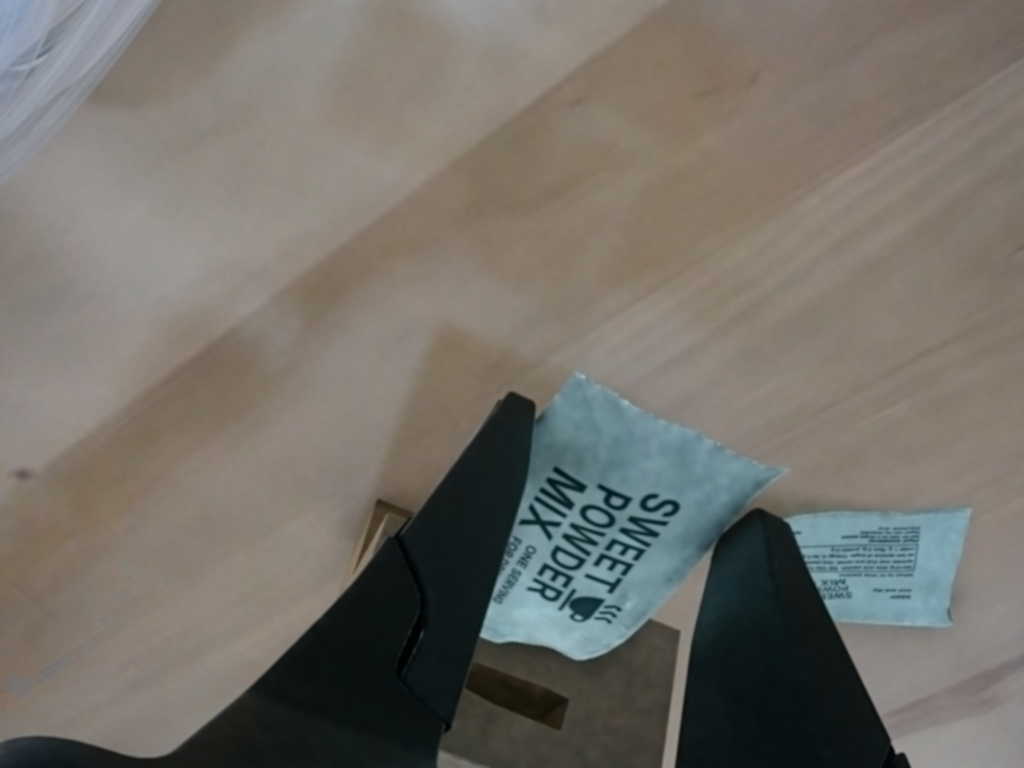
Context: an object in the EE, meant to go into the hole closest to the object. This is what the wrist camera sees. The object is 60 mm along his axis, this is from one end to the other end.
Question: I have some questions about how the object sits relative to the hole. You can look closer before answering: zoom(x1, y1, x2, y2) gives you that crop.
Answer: zoom(260, 278, 750, 768)
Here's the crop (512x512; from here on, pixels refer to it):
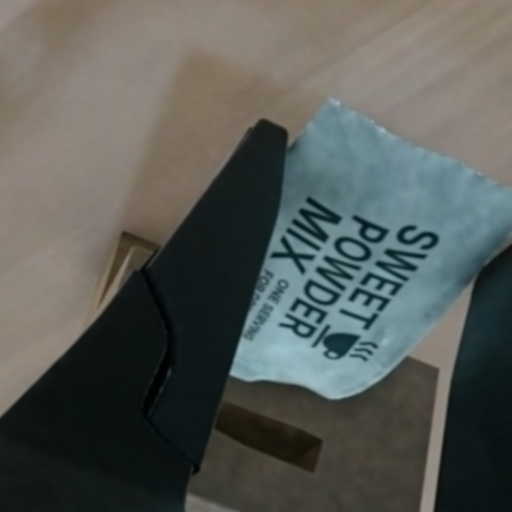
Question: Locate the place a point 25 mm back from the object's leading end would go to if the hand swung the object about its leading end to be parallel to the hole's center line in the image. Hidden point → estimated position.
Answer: (294, 310)
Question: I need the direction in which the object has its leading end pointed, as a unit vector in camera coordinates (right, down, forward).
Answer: [-0.43, 0.60, 0.67]
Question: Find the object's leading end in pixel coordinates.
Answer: (237, 369)
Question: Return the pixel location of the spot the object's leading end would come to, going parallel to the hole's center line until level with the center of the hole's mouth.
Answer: (208, 399)
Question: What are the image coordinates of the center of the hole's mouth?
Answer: (230, 419)
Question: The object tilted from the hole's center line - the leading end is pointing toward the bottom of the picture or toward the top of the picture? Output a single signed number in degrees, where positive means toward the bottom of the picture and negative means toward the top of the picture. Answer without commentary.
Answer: 7
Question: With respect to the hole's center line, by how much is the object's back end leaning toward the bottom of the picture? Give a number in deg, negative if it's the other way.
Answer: -7
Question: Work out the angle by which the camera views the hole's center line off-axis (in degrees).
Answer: 24
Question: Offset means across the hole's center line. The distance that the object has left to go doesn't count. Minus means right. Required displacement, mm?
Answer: -4 mm
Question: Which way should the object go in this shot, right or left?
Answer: It should go right.
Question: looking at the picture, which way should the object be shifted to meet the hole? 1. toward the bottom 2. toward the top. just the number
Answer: 1
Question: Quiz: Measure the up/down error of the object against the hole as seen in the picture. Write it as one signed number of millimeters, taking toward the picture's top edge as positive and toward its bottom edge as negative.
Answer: +3 mm
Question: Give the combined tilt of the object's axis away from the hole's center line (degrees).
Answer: 9
